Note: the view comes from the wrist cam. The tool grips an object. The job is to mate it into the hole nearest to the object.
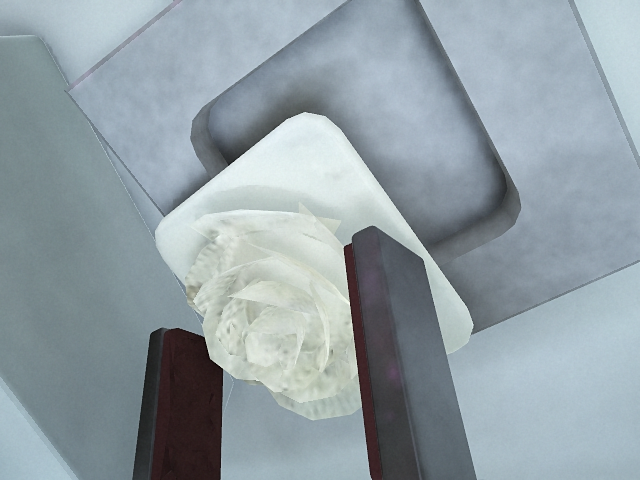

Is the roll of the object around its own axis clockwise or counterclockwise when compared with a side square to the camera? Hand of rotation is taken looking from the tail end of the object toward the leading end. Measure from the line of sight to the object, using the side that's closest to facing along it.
Clockwise
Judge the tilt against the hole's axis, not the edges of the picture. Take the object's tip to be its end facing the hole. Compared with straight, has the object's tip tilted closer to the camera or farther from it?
Closer to the camera.
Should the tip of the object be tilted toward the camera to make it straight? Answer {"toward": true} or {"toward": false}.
{"toward": false}
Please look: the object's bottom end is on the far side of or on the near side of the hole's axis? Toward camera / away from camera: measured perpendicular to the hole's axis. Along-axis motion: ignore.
Far side
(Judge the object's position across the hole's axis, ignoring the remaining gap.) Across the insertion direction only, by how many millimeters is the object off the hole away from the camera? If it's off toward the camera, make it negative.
+24 mm
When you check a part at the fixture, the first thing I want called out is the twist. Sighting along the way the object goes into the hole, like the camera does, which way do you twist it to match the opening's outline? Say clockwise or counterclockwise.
clockwise
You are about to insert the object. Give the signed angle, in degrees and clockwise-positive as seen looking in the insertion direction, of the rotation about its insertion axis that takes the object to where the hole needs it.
+4°
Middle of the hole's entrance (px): (349, 174)
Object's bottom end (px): (301, 278)
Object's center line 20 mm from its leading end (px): (269, 330)
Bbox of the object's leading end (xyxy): [141, 95, 488, 402]
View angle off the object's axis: 40°
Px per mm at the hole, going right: 4.0
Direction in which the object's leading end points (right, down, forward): [0.31, -0.48, 0.82]
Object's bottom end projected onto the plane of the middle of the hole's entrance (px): (308, 254)
